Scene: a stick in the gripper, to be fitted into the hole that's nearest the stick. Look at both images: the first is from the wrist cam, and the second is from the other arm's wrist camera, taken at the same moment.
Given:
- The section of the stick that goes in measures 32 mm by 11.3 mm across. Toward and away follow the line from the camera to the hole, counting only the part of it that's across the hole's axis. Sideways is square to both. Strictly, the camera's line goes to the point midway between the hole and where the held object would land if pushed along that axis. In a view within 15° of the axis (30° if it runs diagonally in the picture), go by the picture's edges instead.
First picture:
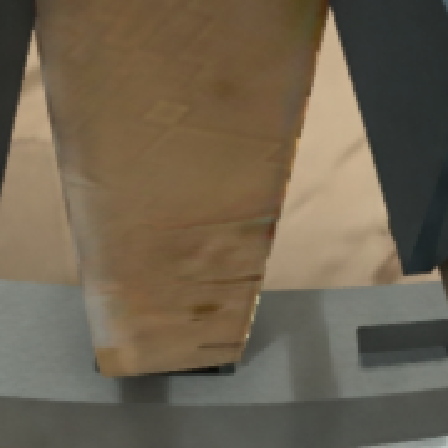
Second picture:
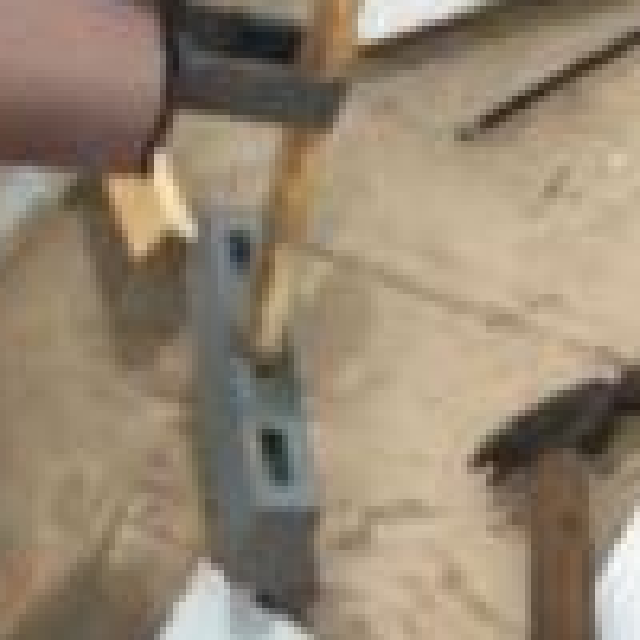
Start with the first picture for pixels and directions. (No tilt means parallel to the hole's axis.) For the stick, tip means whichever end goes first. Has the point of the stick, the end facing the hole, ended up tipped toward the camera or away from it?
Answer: Away from it
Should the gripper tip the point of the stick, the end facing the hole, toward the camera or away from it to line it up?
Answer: Toward the camera
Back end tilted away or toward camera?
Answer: toward
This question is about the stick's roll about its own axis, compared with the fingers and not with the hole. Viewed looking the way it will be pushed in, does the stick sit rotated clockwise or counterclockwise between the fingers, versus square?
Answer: counterclockwise
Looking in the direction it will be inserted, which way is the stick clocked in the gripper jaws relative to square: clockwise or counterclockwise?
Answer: Counterclockwise
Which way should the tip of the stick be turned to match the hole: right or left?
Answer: Left
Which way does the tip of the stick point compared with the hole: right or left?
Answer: Right
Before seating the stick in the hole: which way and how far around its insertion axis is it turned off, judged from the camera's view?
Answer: counterclockwise 6.5°
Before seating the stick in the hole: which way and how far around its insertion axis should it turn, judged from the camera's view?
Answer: clockwise 6.5°
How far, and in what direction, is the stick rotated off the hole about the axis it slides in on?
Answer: 6.5 degrees counterclockwise
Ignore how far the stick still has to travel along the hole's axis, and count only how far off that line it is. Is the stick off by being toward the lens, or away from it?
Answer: Toward the lens, 1.5 mm.
